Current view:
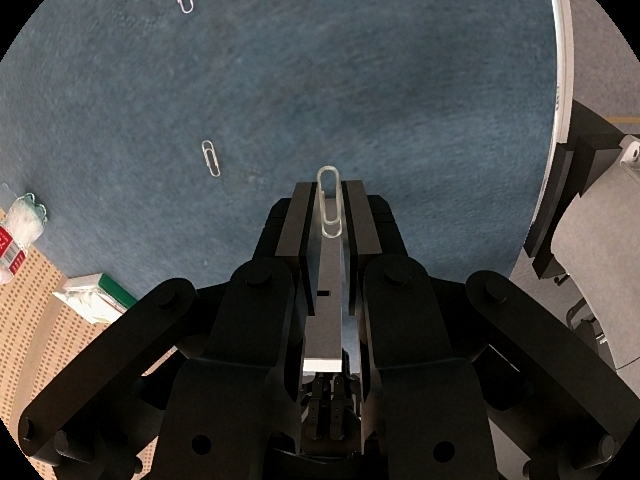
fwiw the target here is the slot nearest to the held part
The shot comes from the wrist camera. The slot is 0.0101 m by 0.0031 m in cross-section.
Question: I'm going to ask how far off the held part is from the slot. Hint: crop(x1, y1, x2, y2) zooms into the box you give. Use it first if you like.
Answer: crop(270, 160, 450, 340)
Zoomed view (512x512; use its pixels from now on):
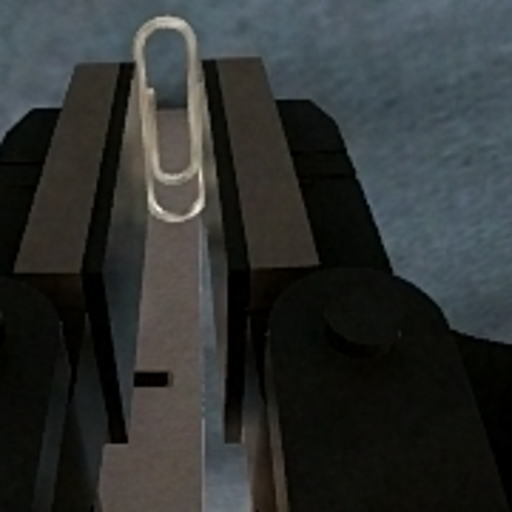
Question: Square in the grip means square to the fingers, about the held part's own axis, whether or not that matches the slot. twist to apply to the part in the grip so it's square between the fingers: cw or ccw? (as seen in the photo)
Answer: cw
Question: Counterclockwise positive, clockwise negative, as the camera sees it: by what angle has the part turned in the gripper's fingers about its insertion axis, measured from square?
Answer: 10°
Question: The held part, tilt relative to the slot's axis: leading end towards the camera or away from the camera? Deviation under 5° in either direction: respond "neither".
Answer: towards
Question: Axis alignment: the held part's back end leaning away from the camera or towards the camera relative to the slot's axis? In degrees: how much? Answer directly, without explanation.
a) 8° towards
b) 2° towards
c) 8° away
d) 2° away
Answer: c
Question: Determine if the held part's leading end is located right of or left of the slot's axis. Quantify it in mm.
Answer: right, 7.7 mm
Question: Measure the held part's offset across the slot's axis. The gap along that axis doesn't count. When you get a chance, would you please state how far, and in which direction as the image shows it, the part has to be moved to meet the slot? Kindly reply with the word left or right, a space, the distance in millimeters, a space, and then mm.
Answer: left 7.7 mm
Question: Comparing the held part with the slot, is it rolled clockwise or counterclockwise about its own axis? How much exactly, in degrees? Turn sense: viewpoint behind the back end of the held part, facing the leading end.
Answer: counterclockwise, 11°
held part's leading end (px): (178, 219)
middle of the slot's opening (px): (140, 379)
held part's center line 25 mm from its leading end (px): (169, 45)
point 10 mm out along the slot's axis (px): (136, 348)
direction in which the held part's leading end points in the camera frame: [0.07, 0.78, 0.63]
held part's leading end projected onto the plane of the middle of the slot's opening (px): (184, 375)
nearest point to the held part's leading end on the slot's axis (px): (120, 224)
